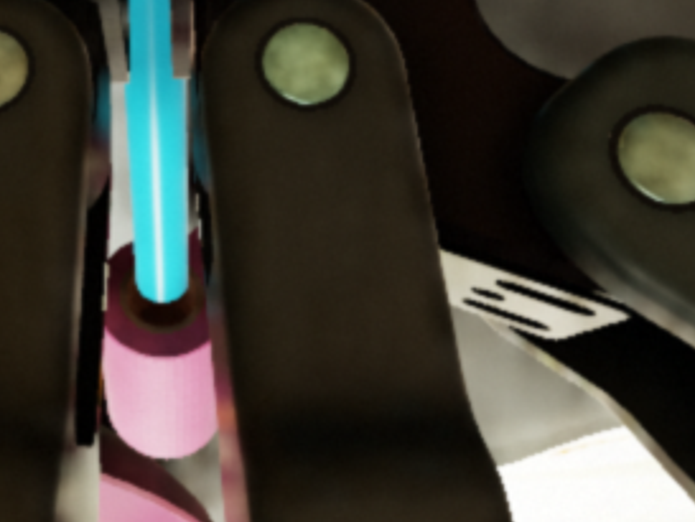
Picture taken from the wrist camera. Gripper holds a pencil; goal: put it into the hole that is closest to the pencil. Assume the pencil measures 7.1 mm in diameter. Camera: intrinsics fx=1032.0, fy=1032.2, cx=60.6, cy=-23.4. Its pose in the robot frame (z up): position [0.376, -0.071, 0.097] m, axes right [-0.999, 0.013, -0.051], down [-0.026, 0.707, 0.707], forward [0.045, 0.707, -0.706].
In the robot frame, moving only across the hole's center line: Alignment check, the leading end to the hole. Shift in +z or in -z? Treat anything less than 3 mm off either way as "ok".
ok

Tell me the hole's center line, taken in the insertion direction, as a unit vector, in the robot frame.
[-0.07, 1.00, 0.00]

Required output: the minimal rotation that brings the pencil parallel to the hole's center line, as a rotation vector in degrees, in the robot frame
[-7, 0, 0]

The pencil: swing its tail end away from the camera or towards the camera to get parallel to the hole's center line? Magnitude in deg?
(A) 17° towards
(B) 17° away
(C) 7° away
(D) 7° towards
D

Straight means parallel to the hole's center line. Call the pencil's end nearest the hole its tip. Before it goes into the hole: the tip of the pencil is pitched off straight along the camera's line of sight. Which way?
Toward the lens

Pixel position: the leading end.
(162, 281)

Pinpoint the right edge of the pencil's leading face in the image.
(188, 281)

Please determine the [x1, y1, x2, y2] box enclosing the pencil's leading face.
[136, 259, 188, 304]

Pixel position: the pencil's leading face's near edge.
(162, 304)

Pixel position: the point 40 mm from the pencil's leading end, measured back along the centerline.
(154, 72)

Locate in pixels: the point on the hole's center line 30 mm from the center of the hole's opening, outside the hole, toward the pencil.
(157, 171)

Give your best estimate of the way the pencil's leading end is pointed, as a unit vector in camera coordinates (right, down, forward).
[0.08, 0.78, 0.62]

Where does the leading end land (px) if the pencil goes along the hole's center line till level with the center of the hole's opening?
(162, 294)

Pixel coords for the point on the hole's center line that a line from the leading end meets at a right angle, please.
(161, 280)
